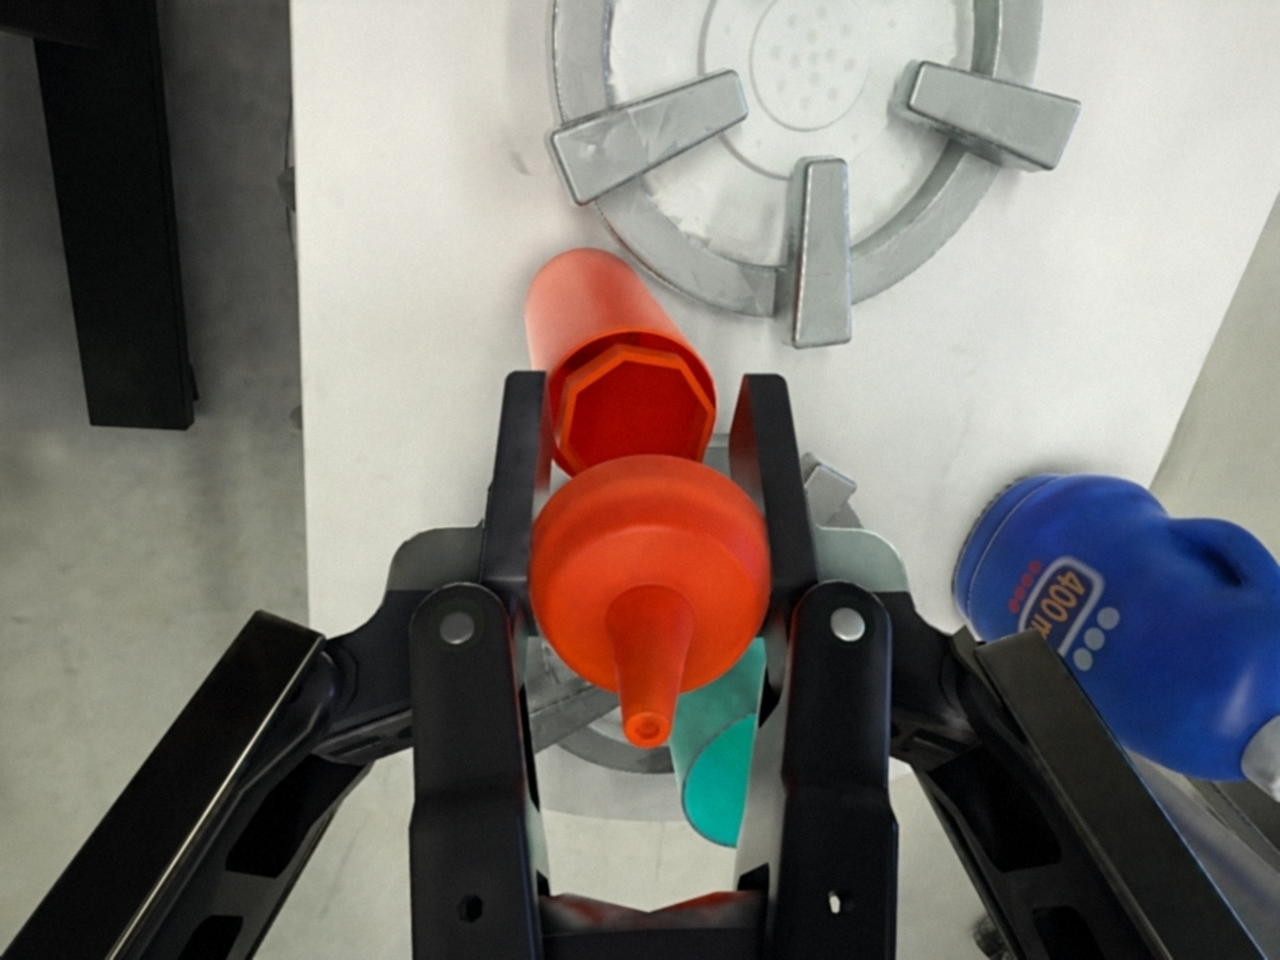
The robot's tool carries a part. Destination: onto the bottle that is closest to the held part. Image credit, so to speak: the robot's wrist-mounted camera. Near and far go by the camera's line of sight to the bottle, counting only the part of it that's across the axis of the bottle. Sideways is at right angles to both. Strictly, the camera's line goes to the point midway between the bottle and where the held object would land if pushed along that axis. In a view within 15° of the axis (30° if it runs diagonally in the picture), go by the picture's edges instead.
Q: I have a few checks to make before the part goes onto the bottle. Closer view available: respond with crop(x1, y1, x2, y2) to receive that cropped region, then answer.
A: crop(330, 280, 870, 820)
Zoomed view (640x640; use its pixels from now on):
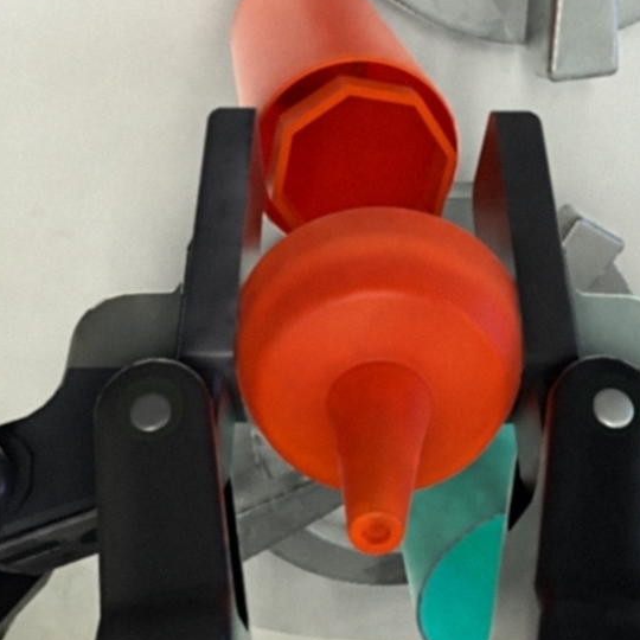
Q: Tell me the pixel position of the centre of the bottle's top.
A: (365, 177)
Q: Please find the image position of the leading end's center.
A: (378, 337)
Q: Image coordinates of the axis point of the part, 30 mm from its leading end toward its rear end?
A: (389, 509)
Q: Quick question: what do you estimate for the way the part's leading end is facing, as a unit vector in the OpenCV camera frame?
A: [-0.02, -0.42, 0.91]
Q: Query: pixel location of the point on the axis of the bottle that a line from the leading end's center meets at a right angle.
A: (422, 270)
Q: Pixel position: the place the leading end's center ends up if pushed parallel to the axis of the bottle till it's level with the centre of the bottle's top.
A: (332, 231)
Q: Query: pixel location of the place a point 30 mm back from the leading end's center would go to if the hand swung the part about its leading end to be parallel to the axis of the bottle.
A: (449, 500)
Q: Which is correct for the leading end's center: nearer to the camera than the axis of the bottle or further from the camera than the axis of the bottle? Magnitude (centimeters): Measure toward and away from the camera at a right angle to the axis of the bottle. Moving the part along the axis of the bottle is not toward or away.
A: Further, 0.55 cm
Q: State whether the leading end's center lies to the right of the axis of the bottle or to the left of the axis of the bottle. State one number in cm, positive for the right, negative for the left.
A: -0.84
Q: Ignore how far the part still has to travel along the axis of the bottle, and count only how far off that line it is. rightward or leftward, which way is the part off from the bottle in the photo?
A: leftward
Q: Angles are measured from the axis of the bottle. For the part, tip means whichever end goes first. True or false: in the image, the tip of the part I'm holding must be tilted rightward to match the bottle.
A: False
